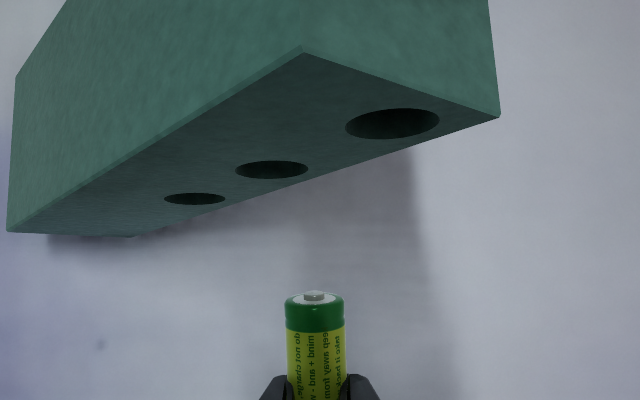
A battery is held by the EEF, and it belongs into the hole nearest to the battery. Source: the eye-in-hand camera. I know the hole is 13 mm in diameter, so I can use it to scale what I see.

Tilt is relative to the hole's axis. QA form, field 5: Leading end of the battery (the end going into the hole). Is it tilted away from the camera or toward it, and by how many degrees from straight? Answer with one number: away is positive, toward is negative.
-15°

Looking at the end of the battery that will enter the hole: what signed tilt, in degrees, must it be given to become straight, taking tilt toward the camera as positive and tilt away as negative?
-15°

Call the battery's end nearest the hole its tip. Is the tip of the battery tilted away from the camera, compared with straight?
No

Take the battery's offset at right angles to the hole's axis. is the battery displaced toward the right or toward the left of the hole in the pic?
toward the right
